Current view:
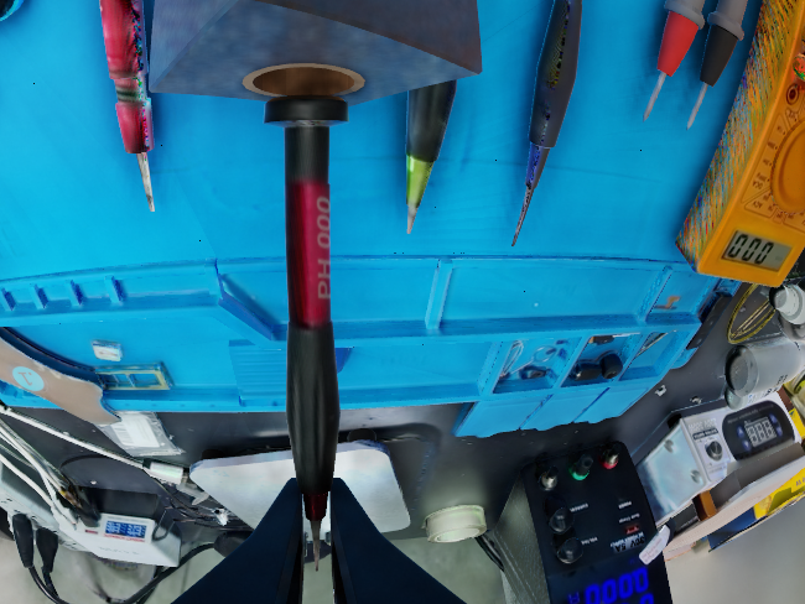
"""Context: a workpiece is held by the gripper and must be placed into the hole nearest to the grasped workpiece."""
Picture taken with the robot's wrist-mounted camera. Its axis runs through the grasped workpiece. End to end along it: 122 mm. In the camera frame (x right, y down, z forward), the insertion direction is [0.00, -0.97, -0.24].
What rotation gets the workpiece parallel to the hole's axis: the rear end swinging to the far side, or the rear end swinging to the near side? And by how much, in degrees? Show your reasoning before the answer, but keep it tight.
If it were straight, the workpiece would be seen about 75° from end-on
It's seen about 84° from end-on
Its rear end leans 84 - 75 = 9° to the far side, so its leading end points to the near side
Answer: 9° to the near side
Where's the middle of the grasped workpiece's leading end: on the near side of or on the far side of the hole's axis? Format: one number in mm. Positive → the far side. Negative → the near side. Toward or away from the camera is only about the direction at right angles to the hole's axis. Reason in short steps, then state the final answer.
Leading end at [305, 98], hole at [303, 83]
Gap along the axis ≈ 1.8 mm
Pushed straight in, it lands at [305, 89]
Its miss has a component of 6.0 px to the far side
Scale that way ≈ 1.65 px/mm
Offset = 6.0 / 1.65 = 3.6 mm
Answer: 3.6
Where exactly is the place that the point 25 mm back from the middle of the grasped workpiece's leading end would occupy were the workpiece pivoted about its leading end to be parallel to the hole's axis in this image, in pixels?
[306, 240]
